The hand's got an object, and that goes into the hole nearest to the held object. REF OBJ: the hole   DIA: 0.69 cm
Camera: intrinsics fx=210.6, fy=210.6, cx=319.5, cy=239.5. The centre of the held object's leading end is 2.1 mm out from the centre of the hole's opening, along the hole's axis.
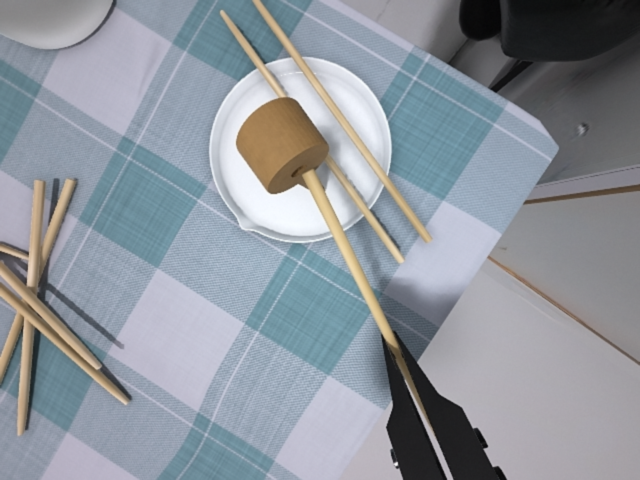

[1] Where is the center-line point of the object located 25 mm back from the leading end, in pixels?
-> (336, 230)
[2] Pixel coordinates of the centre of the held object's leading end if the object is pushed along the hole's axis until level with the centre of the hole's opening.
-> (304, 166)
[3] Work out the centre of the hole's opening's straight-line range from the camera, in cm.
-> 8.1 cm
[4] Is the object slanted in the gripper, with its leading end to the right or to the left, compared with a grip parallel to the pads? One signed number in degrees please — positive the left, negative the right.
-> 0
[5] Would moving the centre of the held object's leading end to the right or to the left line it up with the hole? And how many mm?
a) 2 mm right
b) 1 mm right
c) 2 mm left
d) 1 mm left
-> c
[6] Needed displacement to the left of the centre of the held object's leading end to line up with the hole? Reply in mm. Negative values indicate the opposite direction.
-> +2
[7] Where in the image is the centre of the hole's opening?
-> (299, 171)
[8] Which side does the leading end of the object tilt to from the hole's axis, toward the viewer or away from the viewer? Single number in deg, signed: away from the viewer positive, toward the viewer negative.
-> -18
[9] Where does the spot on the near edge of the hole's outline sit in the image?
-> (297, 168)
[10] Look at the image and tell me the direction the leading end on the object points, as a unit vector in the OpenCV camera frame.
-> [-0.45, -0.83, -0.33]
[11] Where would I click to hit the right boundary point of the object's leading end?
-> (313, 167)
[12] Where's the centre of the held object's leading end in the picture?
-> (307, 171)
